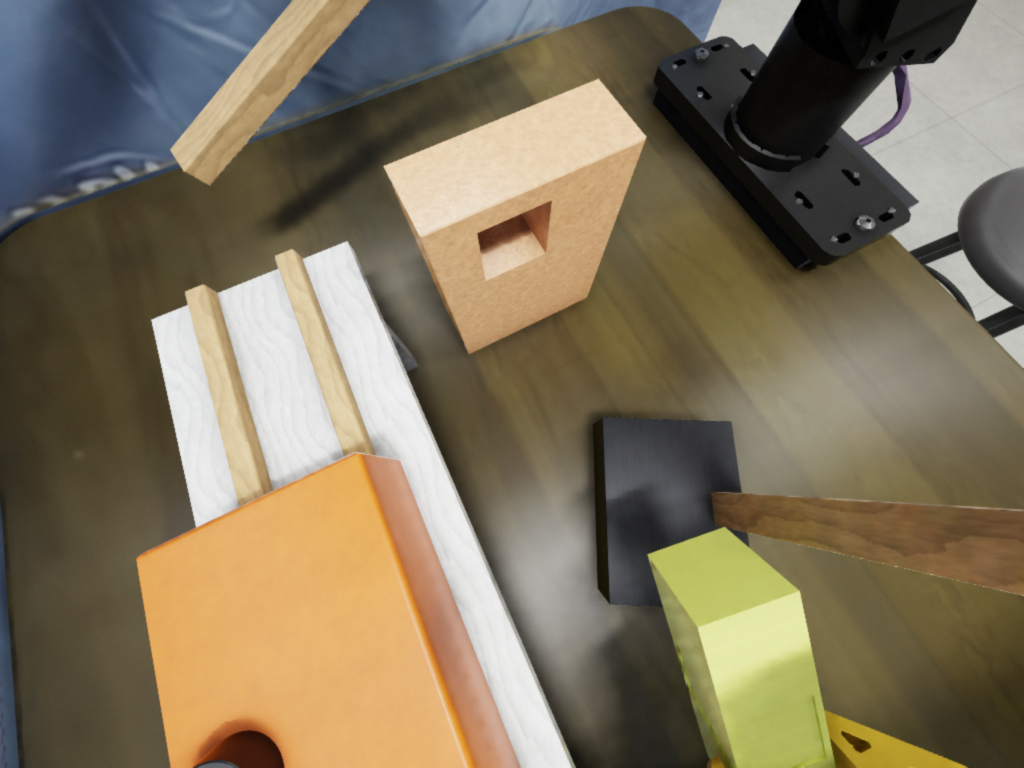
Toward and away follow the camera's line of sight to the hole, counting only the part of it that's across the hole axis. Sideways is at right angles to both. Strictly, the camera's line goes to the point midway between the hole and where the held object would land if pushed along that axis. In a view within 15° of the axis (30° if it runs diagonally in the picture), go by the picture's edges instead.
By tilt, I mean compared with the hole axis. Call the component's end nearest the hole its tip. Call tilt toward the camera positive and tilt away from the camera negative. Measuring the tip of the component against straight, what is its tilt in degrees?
+23°
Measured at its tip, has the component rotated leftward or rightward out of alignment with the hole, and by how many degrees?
Rightward, 14°
